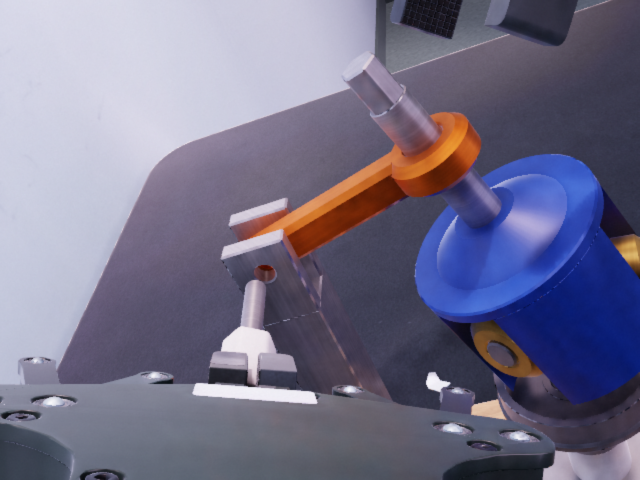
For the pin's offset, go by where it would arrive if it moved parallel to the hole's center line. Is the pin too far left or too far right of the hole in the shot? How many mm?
Left, 1.9 mm
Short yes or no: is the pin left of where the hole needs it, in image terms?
Yes
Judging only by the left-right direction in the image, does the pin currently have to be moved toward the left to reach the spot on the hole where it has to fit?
No
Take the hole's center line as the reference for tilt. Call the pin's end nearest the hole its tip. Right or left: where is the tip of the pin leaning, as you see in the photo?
left
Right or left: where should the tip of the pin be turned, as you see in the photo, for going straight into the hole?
right
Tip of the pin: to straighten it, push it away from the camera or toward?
Toward
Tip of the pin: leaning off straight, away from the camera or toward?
Away
